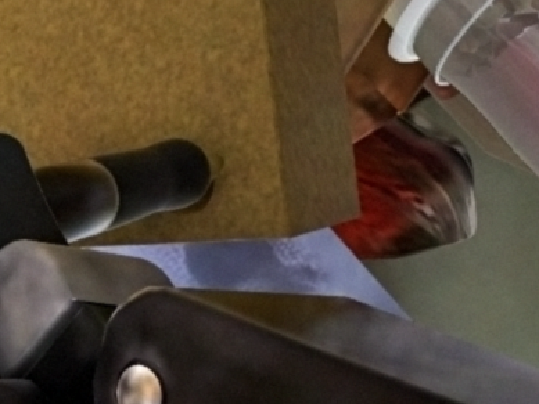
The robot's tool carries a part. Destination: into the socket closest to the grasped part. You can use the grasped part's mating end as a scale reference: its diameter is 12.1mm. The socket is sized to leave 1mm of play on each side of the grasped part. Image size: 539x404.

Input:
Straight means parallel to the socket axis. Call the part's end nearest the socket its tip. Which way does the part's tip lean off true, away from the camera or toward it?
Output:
Away
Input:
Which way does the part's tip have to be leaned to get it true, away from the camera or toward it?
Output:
Toward
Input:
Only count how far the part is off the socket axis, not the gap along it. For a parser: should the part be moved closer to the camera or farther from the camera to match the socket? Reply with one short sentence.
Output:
It should be moved farther from the camera.
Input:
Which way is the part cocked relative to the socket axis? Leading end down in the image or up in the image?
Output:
up
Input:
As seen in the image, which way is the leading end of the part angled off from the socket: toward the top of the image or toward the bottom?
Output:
top
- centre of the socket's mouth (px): (182, 180)
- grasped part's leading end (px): (218, 162)
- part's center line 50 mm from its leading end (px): (72, 200)
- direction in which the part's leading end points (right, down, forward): [0.47, -0.01, 0.88]
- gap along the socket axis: 2.1 mm
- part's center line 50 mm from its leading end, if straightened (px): (54, 182)
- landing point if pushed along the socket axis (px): (223, 161)
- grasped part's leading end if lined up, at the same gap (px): (177, 180)
